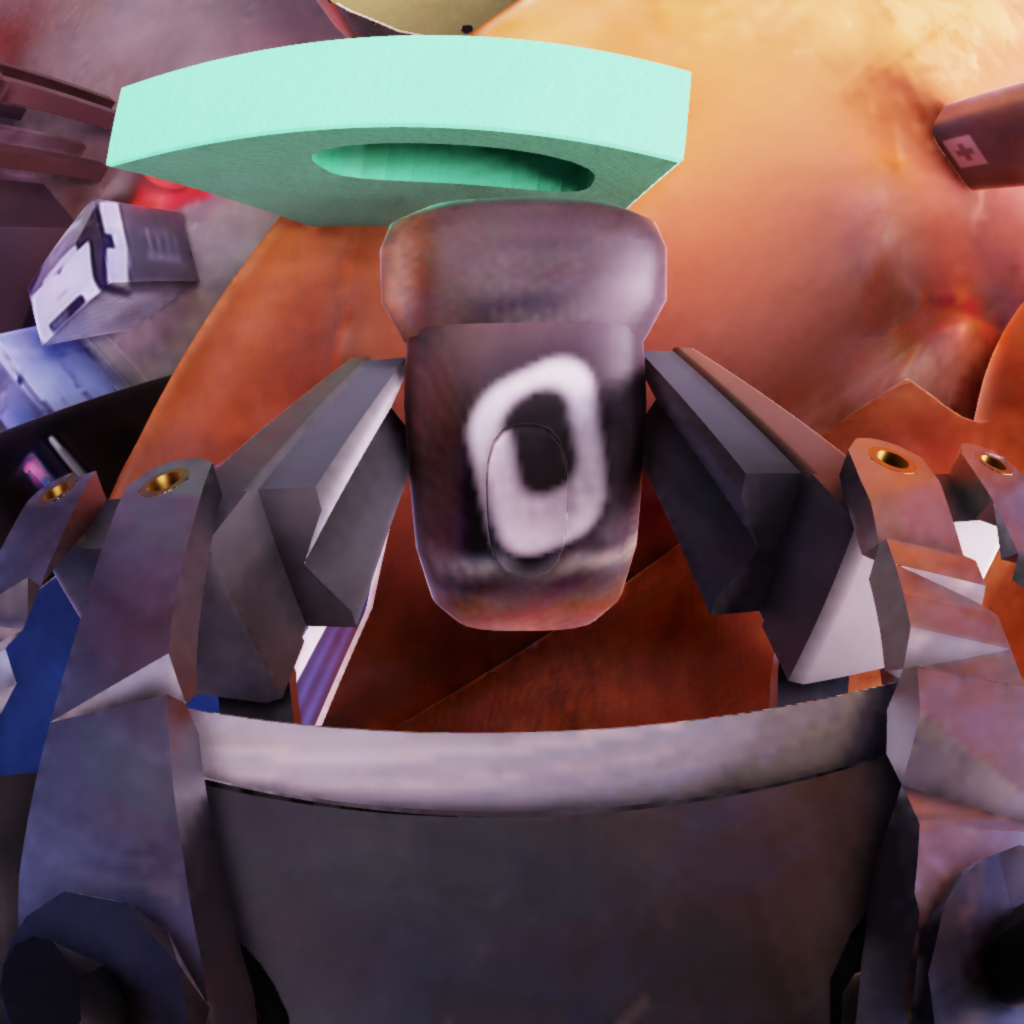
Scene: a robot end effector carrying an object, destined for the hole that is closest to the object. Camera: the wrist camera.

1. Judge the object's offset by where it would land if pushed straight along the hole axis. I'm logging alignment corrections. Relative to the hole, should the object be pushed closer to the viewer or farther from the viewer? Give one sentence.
It should be pushed farther from the viewer.
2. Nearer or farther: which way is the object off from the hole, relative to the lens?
Nearer
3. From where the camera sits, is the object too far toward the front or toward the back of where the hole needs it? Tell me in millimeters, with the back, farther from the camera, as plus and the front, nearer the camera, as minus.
-7 mm
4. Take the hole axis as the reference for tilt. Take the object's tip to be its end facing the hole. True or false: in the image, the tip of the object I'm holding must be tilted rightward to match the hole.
True
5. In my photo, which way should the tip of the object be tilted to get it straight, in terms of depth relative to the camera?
Toward the camera
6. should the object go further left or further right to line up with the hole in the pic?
further left
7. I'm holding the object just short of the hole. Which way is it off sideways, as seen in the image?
Right.
